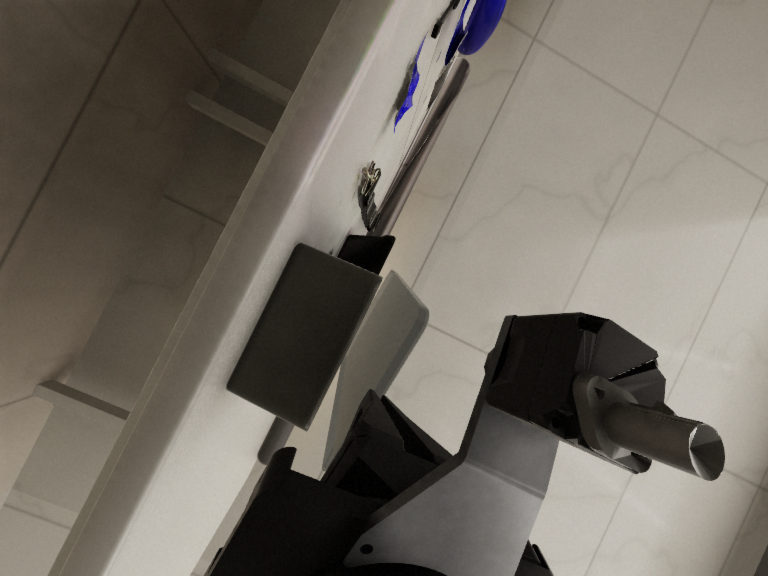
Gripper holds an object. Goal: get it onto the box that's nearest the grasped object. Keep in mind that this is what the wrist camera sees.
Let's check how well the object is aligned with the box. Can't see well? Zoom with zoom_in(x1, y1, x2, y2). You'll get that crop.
zoom_in(150, 116, 610, 576)
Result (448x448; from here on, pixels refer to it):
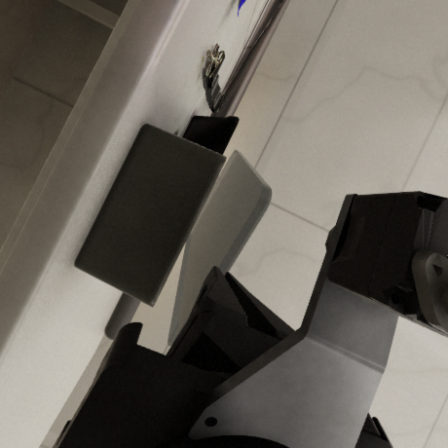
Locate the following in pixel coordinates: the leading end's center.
(211, 217)
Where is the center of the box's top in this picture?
(195, 209)
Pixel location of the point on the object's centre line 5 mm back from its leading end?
(215, 219)
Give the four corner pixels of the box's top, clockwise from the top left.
(218, 157), (228, 156), (149, 314), (179, 236)
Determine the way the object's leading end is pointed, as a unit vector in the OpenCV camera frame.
[-0.87, -0.47, -0.16]
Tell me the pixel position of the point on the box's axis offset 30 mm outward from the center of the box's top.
(218, 220)
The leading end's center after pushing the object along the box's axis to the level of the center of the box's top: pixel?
(196, 210)
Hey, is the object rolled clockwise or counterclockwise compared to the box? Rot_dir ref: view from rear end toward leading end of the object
Counterclockwise
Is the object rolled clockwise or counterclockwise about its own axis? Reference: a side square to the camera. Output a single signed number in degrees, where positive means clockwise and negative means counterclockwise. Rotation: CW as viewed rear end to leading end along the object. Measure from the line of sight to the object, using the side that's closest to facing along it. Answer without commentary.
-20
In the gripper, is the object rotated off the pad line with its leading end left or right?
Left
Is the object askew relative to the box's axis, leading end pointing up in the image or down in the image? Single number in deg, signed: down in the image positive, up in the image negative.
-1
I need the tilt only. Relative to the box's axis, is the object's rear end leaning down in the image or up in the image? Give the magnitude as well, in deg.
1° down
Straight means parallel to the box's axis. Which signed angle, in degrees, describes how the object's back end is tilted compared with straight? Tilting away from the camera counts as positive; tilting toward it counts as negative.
+5°
